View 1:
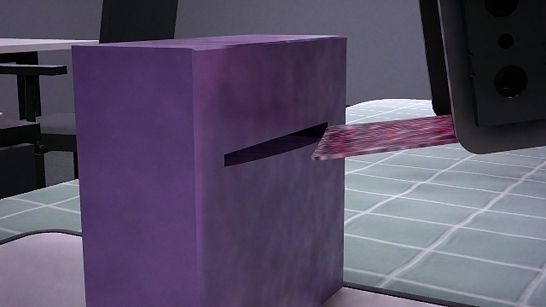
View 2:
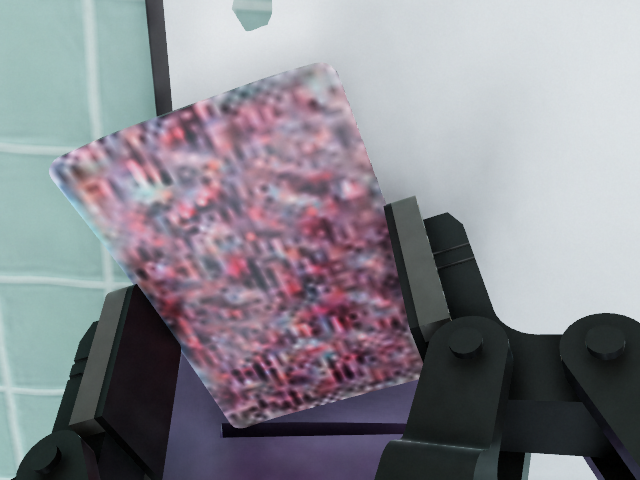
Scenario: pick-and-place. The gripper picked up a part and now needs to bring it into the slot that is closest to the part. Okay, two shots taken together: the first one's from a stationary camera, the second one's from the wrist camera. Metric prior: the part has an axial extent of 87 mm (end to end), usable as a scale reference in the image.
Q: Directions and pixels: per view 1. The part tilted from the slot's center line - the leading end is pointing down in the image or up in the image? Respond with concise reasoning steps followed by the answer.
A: Leading end at (319, 142)
30 mm back along its center line: (434, 128)
If it were straight, that would be at (430, 152)
The difference has a component of 24.8 px up in the image
At about 3.96 px/mm, that's 24.8 / 3.96 = 6.3 mm
Its rear end leans asin(6.3 / 30) = 12° that way, so its leading end points down in the image
Final answer: Down
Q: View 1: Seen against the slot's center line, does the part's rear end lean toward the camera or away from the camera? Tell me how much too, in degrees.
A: 19° away
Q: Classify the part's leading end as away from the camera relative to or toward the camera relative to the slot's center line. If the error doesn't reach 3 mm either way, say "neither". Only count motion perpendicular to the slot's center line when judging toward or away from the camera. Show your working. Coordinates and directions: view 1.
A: View 1: leading end at (319, 142), slot at (282, 145)
View 2: leading end at (338, 399), slot at (335, 428)
Let g be the gap along the axis, d the offset away from view 1's camera, and s the offset downward in view 1
s ≈ -1.5 mm
In view 1 it looks 9.7 mm out along the axis: 0.89 g + 0.45 d = 9.7
In view 2 it looks 0.6 mm across the axis (right is positive): -0.99 d + 0.13 s = 0.6
Solving: g = 11.3 mm, d = -0.8 mm
Final answer: neither
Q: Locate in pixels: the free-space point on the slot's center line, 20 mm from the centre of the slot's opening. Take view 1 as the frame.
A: (350, 151)
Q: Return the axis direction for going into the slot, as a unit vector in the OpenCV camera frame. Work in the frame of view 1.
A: [-0.88, -0.09, 0.46]
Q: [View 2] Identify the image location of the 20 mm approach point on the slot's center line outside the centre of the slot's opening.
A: (336, 368)
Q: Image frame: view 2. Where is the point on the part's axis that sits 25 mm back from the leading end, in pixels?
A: (303, 335)
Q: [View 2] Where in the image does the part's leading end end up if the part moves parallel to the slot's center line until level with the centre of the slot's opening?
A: (337, 432)
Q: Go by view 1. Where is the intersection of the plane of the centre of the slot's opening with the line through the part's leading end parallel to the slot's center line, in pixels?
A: (282, 139)
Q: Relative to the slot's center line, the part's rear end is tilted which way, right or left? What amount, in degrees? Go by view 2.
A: 20° left
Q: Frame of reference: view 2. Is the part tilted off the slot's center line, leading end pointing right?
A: Yes
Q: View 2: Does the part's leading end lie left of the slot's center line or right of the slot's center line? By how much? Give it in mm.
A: 0.6 mm right
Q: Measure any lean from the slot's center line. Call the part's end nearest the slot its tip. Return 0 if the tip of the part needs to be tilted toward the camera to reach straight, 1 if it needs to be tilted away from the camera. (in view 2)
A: 0
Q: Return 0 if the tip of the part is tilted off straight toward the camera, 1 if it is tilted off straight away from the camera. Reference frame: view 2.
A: 1
